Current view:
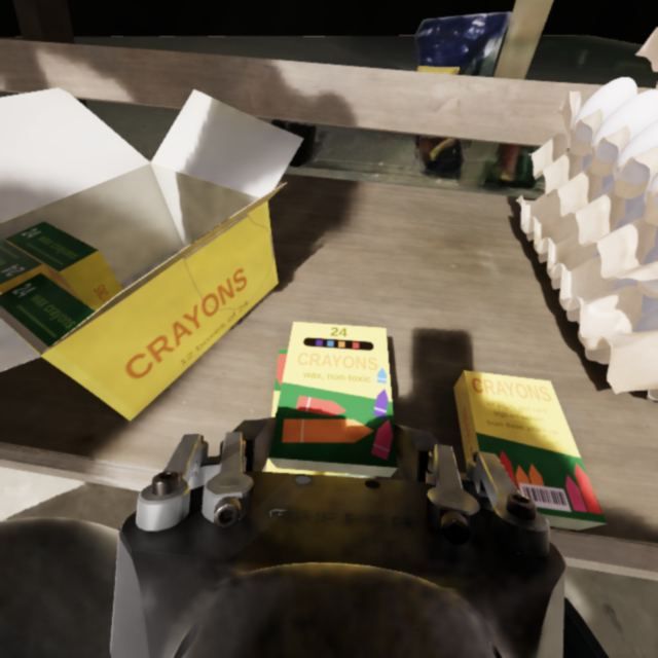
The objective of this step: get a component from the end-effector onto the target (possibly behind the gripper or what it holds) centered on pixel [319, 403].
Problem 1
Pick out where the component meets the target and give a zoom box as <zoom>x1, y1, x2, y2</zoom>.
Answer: <zoom>210, 290, 480, 560</zoom>
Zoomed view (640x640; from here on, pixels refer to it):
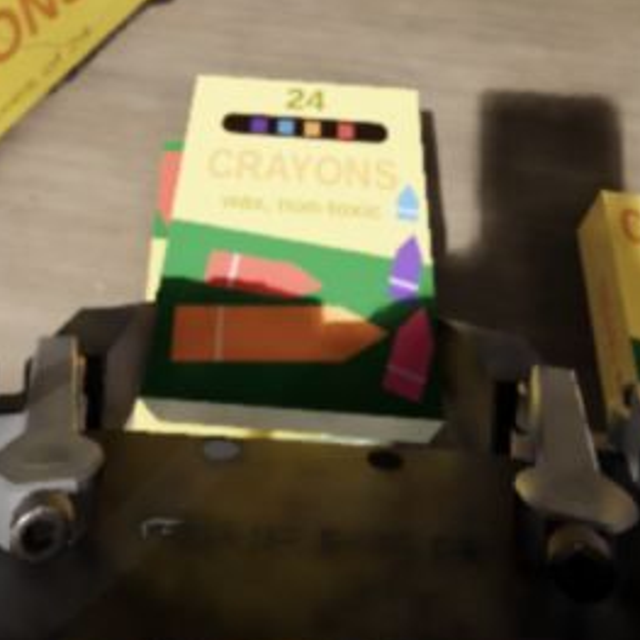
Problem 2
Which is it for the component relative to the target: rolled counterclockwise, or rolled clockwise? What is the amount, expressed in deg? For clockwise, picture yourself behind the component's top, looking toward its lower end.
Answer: clockwise, 5 deg
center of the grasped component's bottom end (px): [300, 258]
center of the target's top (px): [260, 268]
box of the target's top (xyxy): [129, 140, 389, 441]
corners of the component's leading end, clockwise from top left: [207, 123], [406, 136], [427, 443], [157, 423]
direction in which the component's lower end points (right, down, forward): [-0.03, 0.64, 0.77]
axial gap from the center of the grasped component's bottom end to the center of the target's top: 10.1 mm
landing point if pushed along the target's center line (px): [298, 272]
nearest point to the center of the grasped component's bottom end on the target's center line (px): [260, 254]
